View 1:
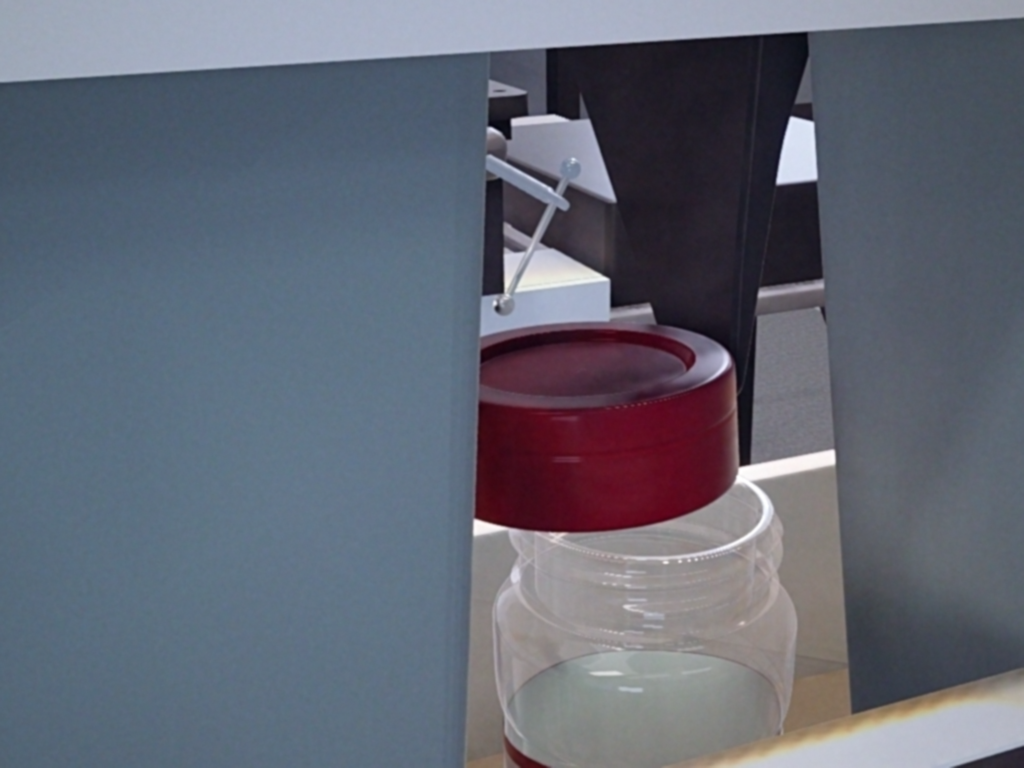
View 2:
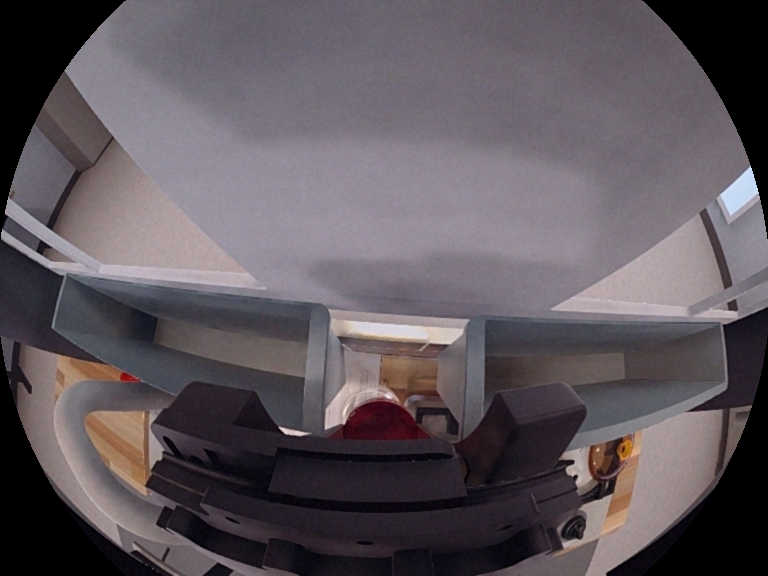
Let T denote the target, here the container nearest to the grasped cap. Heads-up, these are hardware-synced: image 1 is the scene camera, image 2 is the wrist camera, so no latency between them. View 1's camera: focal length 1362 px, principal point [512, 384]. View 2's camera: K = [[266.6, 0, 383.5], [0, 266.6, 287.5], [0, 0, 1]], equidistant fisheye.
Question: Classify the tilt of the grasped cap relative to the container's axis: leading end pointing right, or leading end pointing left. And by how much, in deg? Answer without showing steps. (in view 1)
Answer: right, 2°

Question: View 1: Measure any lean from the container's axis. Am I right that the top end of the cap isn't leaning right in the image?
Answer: Yes

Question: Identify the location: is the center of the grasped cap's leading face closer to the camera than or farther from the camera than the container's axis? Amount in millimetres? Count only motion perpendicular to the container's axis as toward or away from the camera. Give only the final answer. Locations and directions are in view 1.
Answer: farther, 2.0 mm

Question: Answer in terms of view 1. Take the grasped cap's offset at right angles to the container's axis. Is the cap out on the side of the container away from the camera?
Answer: Yes

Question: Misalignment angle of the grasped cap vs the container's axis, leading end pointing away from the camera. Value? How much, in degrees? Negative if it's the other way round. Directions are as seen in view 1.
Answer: -2

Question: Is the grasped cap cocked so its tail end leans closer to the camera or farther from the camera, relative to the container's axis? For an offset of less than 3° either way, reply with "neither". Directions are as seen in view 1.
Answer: neither
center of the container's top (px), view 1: [646, 503]
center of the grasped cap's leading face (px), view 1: [583, 471]
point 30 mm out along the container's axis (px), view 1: [649, 304]
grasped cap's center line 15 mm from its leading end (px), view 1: [579, 372]
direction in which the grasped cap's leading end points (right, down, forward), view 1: [0.06, 0.95, 0.30]
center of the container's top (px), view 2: [370, 420]
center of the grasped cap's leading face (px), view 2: [380, 430]
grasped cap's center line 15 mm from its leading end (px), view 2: [380, 436]
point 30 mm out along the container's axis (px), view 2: [366, 428]
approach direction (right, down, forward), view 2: [0.01, 0.34, 0.94]
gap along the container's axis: 4.1 mm
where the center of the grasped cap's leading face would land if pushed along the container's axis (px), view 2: [380, 429]
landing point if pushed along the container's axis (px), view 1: [583, 497]

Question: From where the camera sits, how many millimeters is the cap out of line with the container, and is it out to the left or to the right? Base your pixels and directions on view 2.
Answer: 6.7 mm, to the right

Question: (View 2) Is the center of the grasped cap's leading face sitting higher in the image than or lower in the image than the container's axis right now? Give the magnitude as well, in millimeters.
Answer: lower, 6.4 mm

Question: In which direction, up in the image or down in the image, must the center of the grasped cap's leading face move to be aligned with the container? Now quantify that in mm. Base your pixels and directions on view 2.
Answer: up, 6.4 mm
